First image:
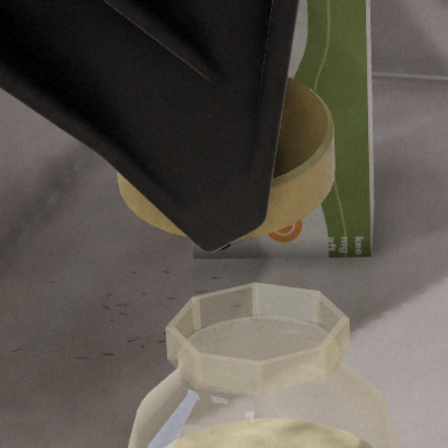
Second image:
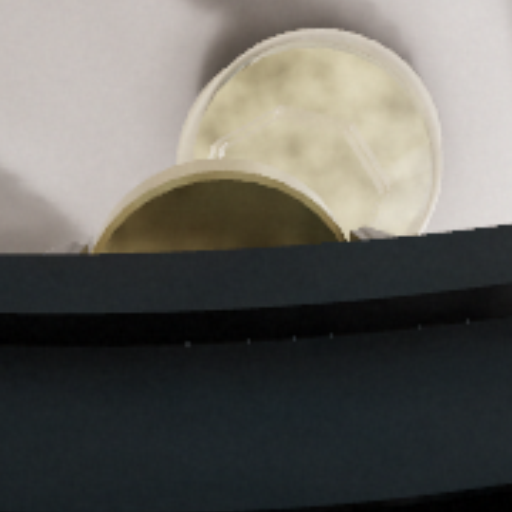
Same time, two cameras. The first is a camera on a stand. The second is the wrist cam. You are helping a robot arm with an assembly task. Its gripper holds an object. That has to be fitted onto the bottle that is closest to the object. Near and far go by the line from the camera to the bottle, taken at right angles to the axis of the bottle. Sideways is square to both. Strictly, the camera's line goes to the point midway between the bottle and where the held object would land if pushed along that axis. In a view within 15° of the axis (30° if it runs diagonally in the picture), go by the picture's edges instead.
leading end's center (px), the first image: (226, 173)
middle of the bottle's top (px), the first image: (257, 322)
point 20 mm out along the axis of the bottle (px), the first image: (253, 217)
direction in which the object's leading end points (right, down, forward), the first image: [0.05, 0.74, 0.67]
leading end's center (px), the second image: (219, 281)
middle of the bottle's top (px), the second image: (290, 204)
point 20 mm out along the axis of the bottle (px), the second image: (273, 239)
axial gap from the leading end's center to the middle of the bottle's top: 25 mm
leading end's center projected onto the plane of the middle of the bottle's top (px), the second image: (248, 233)
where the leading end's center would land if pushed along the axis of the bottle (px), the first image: (232, 304)

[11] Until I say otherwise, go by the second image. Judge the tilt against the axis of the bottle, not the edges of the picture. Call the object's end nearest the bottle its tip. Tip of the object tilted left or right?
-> Left

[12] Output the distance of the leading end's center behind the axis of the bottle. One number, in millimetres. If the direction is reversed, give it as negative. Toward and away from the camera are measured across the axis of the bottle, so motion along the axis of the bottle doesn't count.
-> 8

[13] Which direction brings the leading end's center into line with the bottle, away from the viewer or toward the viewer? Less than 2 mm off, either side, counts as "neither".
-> toward

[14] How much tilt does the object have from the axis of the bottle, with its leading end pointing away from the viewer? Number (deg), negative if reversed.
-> 7

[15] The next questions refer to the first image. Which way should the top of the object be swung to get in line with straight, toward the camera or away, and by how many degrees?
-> Away from the camera, 12°

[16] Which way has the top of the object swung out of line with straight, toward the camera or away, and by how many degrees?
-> Toward the camera, 12°

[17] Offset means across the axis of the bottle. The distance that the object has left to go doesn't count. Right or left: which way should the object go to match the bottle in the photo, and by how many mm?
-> Right, 4 mm

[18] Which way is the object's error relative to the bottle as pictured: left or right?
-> Left
